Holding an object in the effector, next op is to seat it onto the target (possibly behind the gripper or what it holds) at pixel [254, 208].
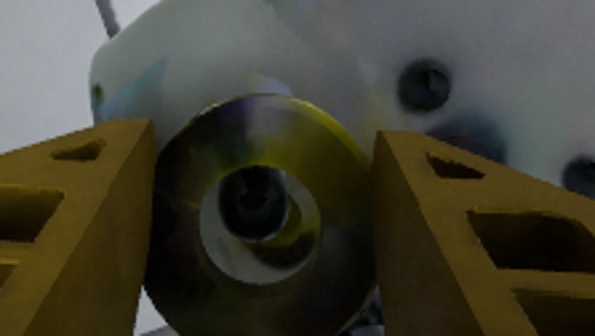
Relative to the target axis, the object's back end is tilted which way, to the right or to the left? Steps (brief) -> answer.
Leading end at (257, 218)
10 mm back along its center line: (255, 243)
If it were straight, that would be at (261, 250)
The difference has a component of 5.4 px to the left
At about 7.6 px/mm, that's 5.4 / 7.6 = 0.7 mm
Its back end leans asin(0.7 / 10) = 4° that way, so its leading end points to the right
Answer: left
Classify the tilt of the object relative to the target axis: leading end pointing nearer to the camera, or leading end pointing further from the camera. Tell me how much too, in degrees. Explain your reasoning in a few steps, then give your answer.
If it were straight, the object would be seen about 23° from end-on
It's seen about 18° from end-on
Its back end leans 23 - 18 = 5° nearer to the camera, so its leading end points further from the camera
Answer: 5° further
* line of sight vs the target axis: 22°
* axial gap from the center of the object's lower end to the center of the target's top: 4.2 mm
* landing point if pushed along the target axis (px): (255, 206)
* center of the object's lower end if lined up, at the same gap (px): (256, 219)
